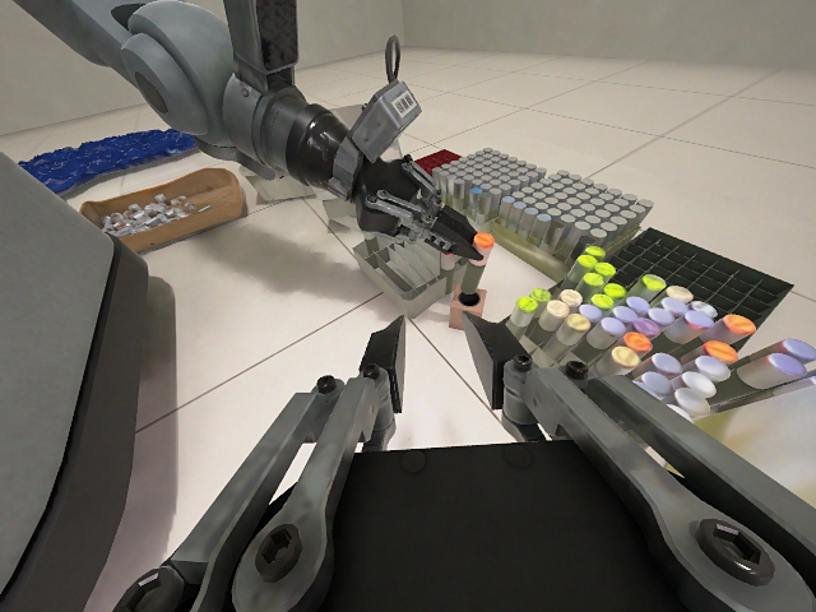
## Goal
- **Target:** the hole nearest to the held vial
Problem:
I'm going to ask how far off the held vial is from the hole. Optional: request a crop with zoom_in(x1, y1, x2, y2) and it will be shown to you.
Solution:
zoom_in(410, 210, 540, 340)
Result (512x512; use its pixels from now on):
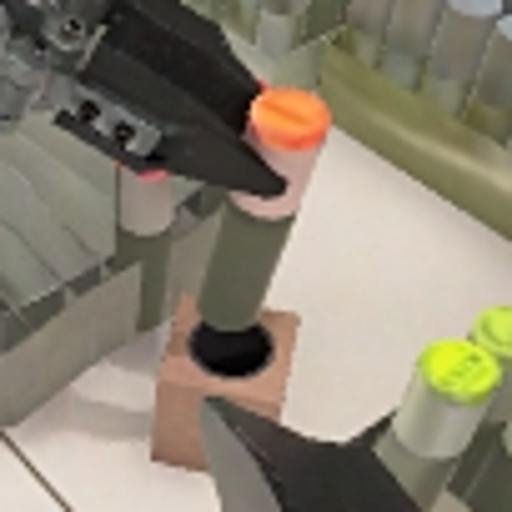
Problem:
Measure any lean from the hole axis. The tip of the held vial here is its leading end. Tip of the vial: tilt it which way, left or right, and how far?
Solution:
6° to the right
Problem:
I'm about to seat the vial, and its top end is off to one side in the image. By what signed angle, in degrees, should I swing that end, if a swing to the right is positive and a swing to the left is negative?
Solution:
-6°
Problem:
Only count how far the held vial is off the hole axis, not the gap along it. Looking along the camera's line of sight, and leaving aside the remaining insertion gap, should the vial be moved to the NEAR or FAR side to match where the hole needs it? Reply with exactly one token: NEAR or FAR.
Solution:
NEAR
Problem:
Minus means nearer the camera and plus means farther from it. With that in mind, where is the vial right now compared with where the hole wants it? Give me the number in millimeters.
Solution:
+12.4 mm
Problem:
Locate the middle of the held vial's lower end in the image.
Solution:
[226, 309]
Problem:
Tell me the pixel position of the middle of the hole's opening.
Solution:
[231, 346]
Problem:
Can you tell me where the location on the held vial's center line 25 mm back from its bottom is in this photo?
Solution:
[244, 256]
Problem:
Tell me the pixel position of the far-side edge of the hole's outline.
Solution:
[235, 317]
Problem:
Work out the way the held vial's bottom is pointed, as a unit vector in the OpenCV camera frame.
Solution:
[0.00, 0.56, 0.83]
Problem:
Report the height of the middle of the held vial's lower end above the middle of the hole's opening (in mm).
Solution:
2.6
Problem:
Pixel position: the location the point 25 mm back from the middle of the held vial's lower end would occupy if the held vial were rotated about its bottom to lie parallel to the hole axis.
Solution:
[235, 252]
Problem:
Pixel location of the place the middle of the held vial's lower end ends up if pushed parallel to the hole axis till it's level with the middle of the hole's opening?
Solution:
[225, 314]
